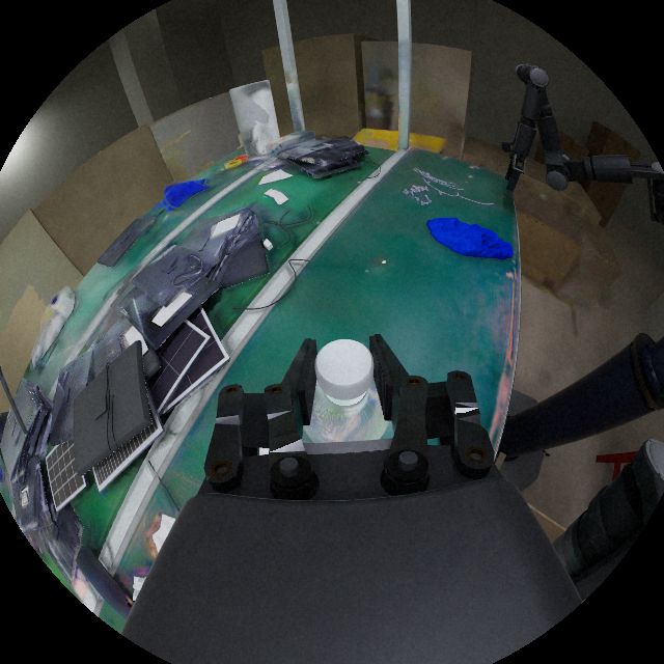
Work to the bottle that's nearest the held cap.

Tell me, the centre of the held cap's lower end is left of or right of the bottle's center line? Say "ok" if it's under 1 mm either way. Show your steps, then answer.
Bottom at [344, 375], bottle at [345, 384]
Gap along the axis ≈ 13.7 mm
Pushed straight on, it lands at [345, 382]
Its miss has a component of 0.3 px right
Scale that way ≈ 1.46 px/mm
Offset = 0.3 / 1.46 = 0.2 mm
Final answer: ok
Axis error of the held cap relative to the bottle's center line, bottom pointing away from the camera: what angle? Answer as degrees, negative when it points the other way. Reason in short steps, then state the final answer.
If it were straight, the held cap would be seen about 21° from end-on
It's seen about 30° from end-on
Its top leans 30 - 21 = 9° farther from the camera, so its bottom points closer to the camera
Final answer: -9
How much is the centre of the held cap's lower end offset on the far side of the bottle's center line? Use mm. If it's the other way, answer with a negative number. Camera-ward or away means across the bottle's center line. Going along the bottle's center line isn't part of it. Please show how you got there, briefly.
Bottom at [344, 375], bottle at [345, 384]
Gap along the axis ≈ 13.7 mm
Pushed straight on, it lands at [345, 382]
Its miss has a component of 2.3 px farther from the camera
Scale that way ≈ 1.37 px/mm
Offset = 2.3 / 1.37 = 1.7 mm
Final answer: 1.7
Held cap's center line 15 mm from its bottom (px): [344, 362]
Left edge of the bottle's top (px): [323, 386]
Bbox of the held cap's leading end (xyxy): [317, 352, 372, 400]
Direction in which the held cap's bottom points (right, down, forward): [0.07, 0.63, 0.77]
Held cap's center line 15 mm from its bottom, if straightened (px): [344, 366]
